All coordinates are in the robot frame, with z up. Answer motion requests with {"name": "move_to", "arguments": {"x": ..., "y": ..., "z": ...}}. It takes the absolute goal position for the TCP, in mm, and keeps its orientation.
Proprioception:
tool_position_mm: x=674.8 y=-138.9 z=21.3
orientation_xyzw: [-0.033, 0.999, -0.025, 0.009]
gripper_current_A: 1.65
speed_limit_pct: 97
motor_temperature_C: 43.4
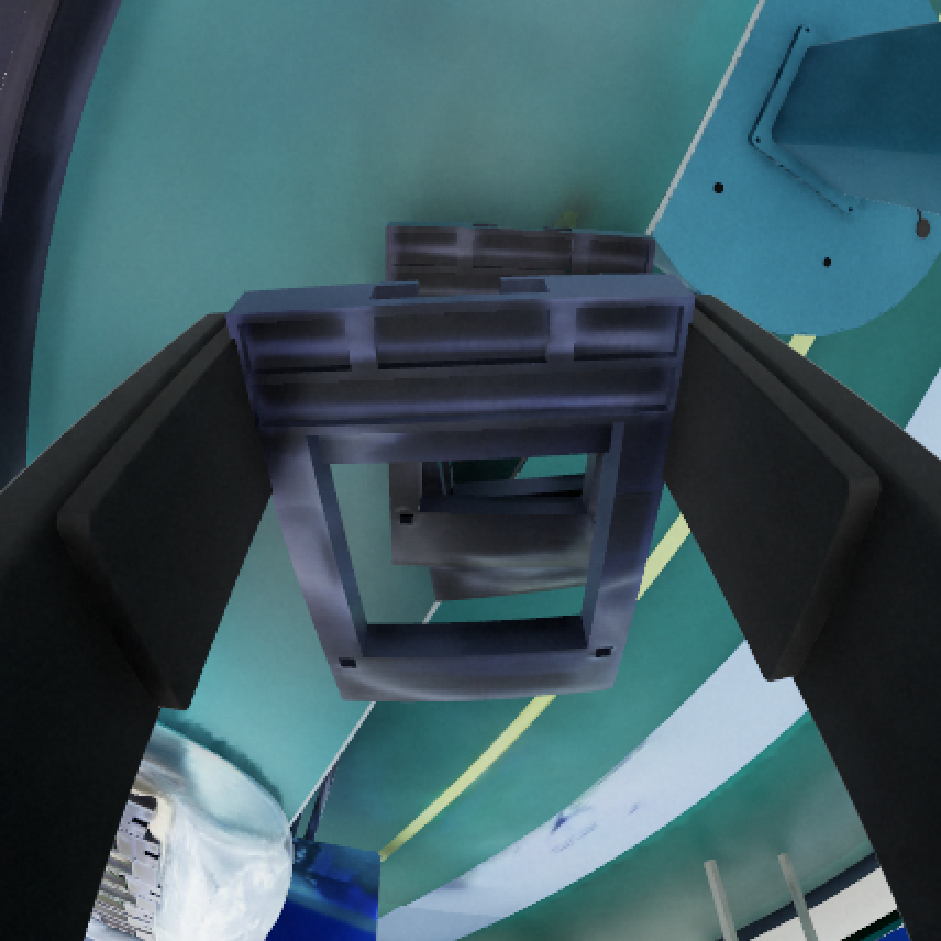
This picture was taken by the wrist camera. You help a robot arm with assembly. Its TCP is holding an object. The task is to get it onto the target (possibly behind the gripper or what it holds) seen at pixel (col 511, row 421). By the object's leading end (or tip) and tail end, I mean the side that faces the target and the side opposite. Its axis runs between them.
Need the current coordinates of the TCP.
x=674.8 y=-138.9 z=21.3

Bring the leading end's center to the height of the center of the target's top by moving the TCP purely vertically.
{"name": "move_to", "arguments": {"x": 674.8, "y": -138.9, "z": -16.3}}

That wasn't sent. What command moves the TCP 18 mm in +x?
{"name": "move_to", "arguments": {"x": 692.8, "y": -138.9, "z": 21.3}}
